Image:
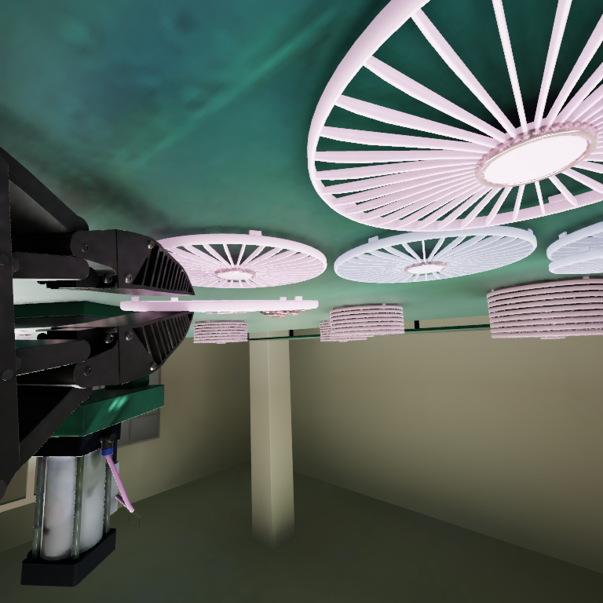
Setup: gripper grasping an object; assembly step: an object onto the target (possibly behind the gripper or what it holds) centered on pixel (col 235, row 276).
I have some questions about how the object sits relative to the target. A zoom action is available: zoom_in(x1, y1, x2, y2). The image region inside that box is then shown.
zoom_in(80, 190, 320, 430)
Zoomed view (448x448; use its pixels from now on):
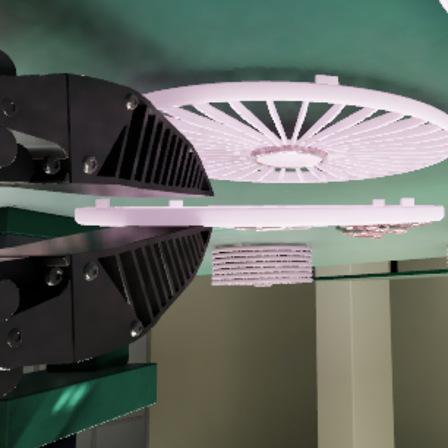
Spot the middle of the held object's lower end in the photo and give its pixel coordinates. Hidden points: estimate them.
(272, 199)
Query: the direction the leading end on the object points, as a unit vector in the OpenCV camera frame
[0.00, -1.00, -0.01]
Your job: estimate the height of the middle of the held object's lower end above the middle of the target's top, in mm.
15.4 mm
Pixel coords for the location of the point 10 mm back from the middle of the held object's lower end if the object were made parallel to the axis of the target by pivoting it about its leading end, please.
(272, 223)
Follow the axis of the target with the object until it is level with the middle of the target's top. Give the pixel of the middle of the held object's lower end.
(272, 162)
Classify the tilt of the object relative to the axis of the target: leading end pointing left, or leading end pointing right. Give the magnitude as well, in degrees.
0°
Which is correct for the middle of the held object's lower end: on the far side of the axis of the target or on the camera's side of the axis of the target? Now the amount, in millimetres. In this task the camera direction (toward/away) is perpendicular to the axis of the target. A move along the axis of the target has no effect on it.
Hard to tell from this view: probably between 7.0 mm to the camera's side and 6.0 mm to the far side. A closer look or another angle would help.
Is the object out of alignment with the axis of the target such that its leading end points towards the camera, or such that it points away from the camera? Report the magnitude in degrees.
Towards, 8°
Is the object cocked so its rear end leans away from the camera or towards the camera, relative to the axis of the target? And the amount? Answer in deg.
Away, 8°
